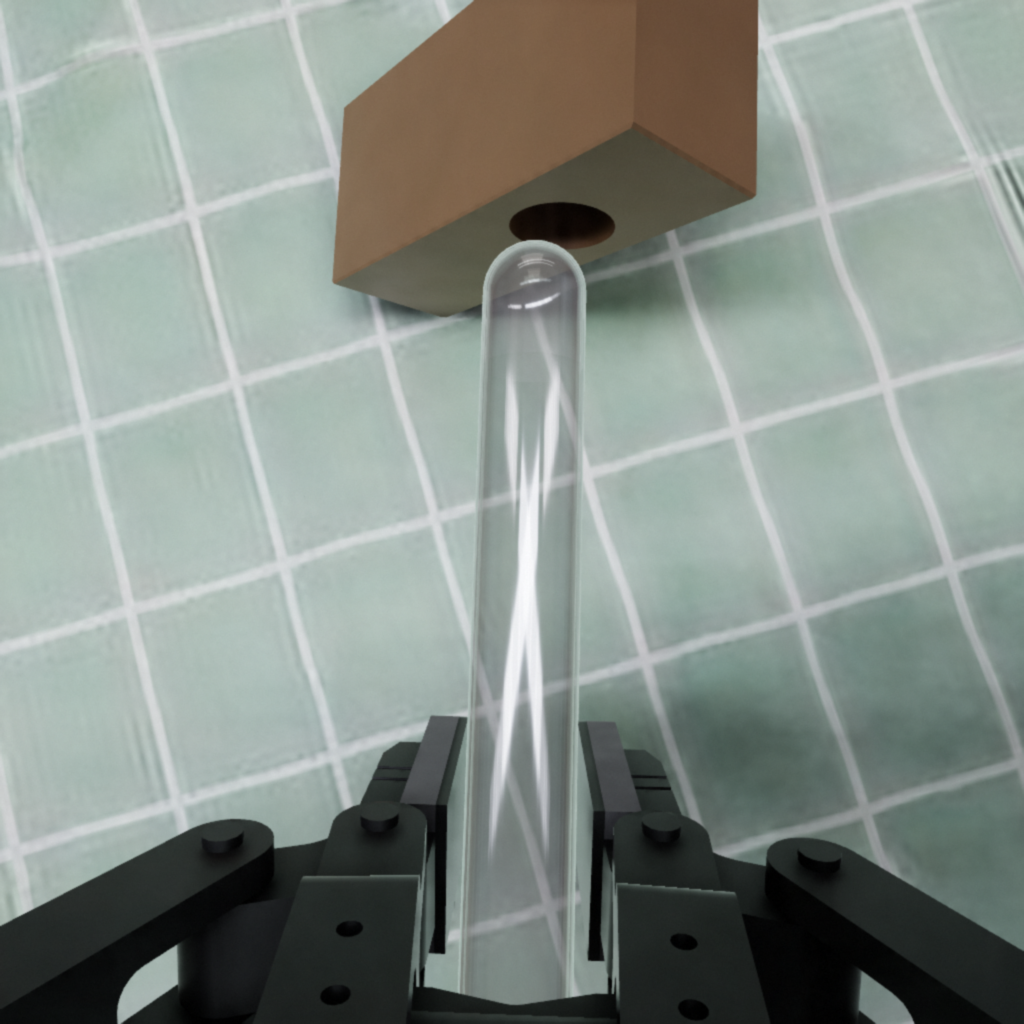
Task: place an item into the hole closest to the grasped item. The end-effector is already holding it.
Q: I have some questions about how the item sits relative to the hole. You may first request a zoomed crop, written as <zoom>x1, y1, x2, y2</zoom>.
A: <zoom>220, 90, 730, 600</zoom>
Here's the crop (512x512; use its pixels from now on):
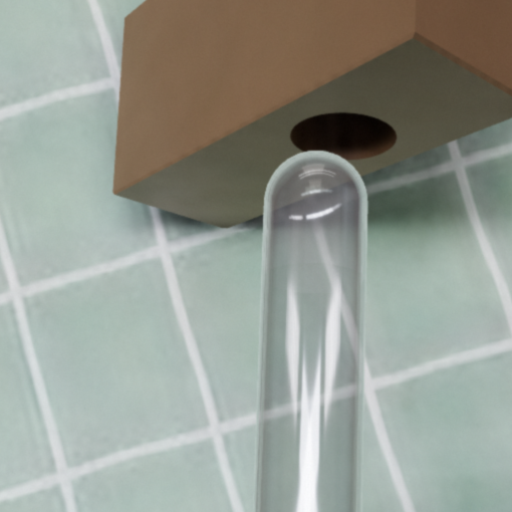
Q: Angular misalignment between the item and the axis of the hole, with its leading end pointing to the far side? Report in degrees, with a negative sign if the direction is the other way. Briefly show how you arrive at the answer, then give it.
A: If it were straight, the item would be seen about 66° from end-on
It's seen about 65° from end-on
Its tail end leans 66 - 65 = 1° to the near side, so its leading end points to the far side
Final answer: 1
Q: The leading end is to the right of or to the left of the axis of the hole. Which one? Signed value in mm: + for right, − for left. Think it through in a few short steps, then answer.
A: Leading end at [317, 155], hole at [343, 137]
Gap along the axis ≈ 3.8 mm
Pushed straight in, it lands at [317, 136]
Its miss has a component of 25.5 px left
Scale that way ≈ 5.3 px/mm
Offset = 25.5 / 5.3 = 4.8 mm
Final answer: -4.8
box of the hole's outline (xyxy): [290, 112, 396, 160]
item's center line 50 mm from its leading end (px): [310, 418]
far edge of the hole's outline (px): [341, 160]
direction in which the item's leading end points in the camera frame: [0.03, -0.99, 0.14]
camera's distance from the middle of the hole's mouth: 17.2 cm
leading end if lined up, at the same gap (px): [342, 156]
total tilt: 2 degrees
